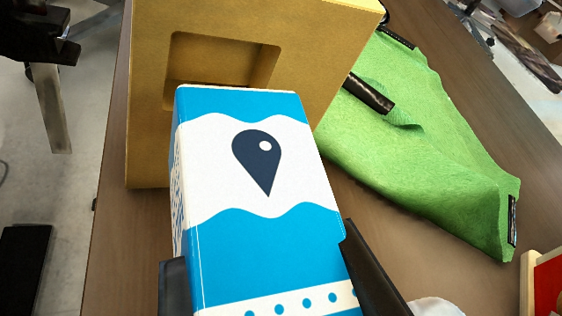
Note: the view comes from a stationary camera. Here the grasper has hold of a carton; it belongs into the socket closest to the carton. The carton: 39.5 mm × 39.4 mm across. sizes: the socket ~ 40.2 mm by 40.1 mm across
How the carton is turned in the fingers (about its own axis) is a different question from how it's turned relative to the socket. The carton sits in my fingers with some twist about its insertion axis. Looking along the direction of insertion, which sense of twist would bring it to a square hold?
Counterclockwise

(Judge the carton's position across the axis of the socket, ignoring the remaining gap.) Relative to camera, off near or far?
Near

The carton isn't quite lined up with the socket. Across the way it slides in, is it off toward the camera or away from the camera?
toward

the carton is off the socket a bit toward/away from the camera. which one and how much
toward, 1.6 mm

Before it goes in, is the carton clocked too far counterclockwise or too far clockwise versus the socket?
counterclockwise

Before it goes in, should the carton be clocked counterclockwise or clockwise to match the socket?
clockwise

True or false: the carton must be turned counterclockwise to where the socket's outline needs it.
False

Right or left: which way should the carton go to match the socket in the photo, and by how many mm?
Left, 0.7 mm

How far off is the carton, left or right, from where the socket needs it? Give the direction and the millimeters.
0.7 mm right
